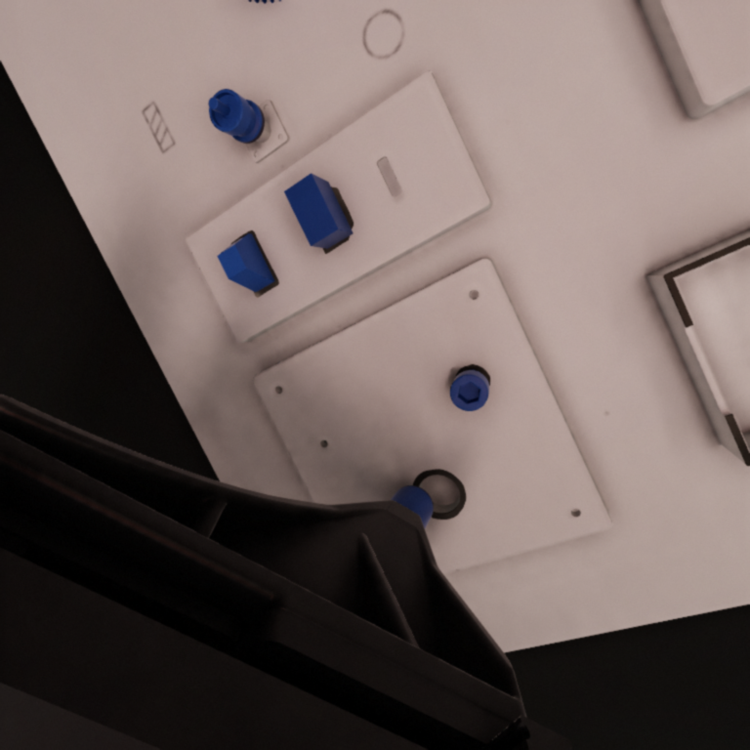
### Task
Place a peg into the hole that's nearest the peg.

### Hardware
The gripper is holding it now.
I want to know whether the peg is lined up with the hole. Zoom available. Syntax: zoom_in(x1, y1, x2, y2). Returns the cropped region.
zoom_in(350, 420, 510, 580)
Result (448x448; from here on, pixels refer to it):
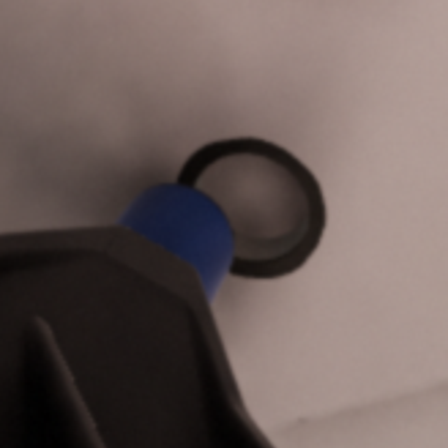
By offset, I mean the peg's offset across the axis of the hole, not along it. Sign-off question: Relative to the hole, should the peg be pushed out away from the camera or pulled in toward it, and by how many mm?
In toward the camera, 3 mm
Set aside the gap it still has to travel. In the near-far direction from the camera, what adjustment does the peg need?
Move it nearer the camera.
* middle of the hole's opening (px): (249, 209)
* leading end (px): (177, 237)
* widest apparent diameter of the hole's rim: 121 px
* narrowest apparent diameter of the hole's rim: 106 px
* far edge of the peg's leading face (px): (158, 287)
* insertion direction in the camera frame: [0.28, -0.20, 0.94]
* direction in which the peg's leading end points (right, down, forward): [0.33, -0.12, 0.94]
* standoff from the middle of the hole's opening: 11 mm
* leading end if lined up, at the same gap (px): (237, 245)
